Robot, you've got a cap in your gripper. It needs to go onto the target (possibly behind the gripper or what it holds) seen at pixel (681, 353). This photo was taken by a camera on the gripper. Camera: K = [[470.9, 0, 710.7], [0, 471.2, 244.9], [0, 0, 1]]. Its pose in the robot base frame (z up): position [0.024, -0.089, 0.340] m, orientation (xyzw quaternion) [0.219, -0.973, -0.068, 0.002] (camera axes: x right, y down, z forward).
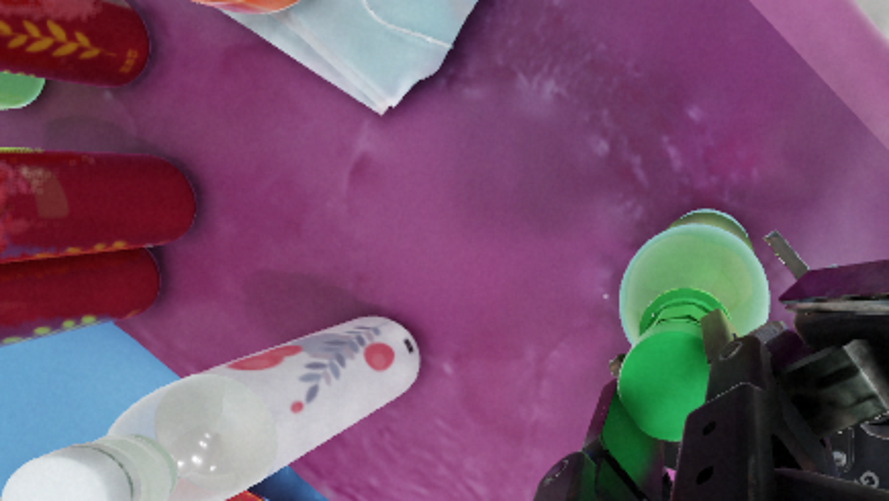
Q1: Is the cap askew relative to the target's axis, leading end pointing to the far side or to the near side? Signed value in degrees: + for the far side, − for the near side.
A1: +5
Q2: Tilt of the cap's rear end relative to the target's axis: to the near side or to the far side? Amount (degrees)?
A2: 5° to the near side
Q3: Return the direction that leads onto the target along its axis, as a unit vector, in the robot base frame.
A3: [0.00, 0.00, -1.00]
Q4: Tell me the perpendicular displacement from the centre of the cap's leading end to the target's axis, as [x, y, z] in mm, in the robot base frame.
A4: [1.0, -2.5, 0.0]
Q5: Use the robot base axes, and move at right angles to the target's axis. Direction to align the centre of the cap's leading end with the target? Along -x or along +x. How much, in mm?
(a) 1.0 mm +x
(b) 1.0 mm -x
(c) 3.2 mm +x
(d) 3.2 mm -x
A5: a
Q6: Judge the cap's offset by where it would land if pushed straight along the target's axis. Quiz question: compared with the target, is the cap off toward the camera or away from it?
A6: Away from it
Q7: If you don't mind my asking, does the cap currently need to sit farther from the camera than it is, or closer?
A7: closer
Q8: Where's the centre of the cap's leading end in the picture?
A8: [679, 369]
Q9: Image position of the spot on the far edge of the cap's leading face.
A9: [667, 417]
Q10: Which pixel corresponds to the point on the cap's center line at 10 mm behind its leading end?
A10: [675, 380]
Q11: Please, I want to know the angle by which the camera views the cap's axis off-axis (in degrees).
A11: 18
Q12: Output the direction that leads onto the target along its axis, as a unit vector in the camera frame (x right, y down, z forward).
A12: [0.03, -0.13, 0.99]
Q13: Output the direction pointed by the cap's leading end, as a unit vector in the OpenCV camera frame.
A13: [0.03, -0.05, 1.00]
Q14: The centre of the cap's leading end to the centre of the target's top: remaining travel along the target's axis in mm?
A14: 5.2 mm
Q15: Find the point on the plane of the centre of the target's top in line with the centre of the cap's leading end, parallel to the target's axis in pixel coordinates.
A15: [680, 362]
